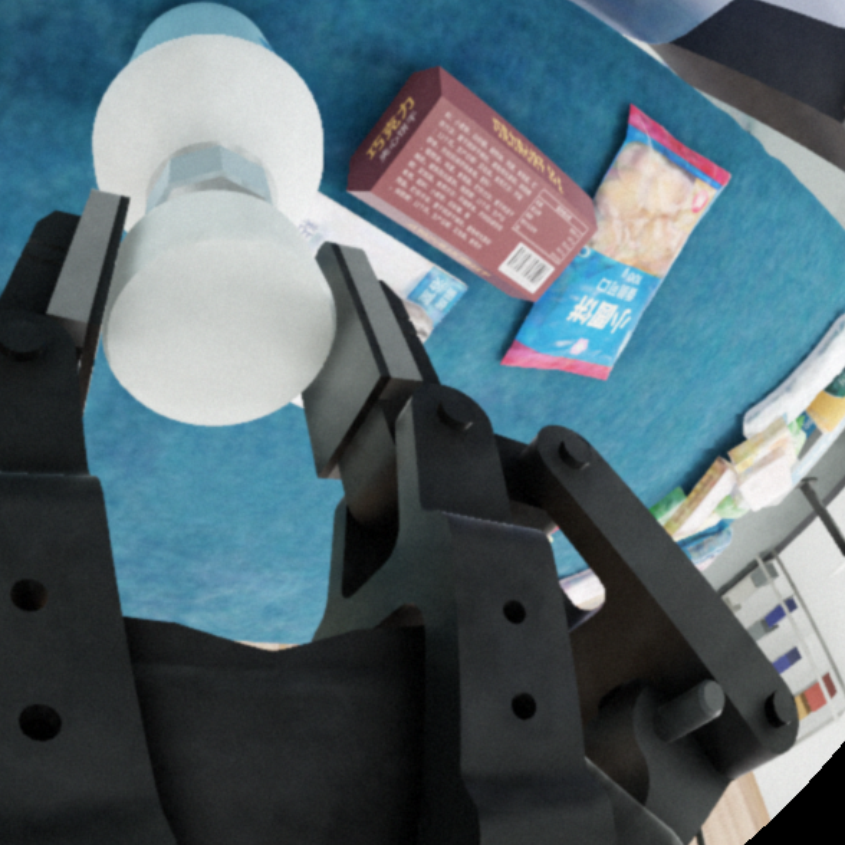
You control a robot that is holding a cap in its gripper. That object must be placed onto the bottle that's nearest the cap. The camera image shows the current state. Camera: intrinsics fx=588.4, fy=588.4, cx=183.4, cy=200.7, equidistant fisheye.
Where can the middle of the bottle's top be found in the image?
(212, 233)
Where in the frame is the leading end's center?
(213, 287)
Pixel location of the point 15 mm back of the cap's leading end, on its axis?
(219, 334)
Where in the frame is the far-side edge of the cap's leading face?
(217, 368)
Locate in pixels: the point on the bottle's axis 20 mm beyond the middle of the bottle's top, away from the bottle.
(215, 286)
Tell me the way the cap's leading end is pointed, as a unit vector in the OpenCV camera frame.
[-0.03, -0.35, 0.93]
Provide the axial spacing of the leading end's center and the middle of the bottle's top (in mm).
26.5 mm
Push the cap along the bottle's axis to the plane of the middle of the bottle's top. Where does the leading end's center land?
(209, 215)
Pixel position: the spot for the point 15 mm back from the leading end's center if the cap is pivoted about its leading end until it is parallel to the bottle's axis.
(215, 342)
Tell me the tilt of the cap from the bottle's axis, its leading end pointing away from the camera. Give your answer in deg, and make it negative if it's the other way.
6
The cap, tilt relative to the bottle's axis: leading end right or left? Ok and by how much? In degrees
Left, 3°
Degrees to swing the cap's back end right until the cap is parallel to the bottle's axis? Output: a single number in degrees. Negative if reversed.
-3
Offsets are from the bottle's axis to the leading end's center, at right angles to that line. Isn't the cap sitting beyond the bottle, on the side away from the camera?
No
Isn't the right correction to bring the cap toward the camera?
No
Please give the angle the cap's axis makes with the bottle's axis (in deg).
6°
